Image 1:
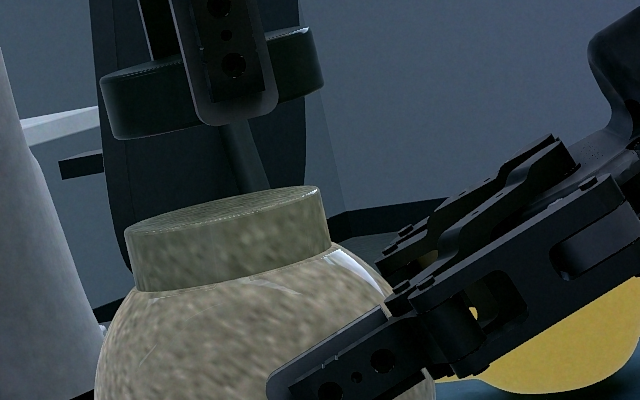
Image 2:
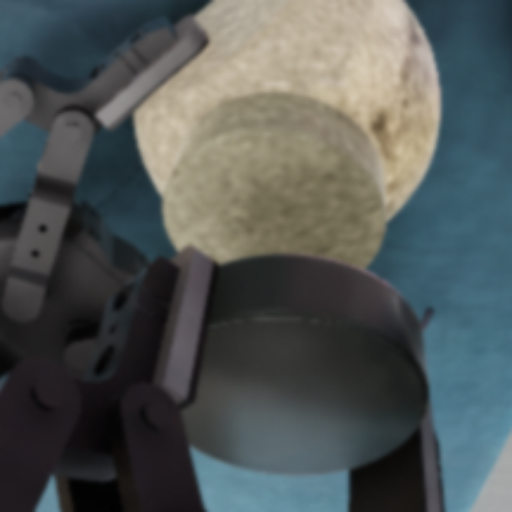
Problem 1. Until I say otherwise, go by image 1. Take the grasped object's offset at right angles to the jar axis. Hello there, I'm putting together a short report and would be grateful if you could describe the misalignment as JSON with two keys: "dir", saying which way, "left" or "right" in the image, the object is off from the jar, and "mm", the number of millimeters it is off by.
{"dir": "right", "mm": 5.5}
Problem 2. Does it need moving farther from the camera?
No.
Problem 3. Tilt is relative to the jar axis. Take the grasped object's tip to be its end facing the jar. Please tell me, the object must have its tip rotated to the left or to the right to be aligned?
To the left.
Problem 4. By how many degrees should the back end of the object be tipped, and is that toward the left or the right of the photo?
1.7°, toward the right.
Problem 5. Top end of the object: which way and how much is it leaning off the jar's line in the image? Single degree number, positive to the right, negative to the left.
-1.7°
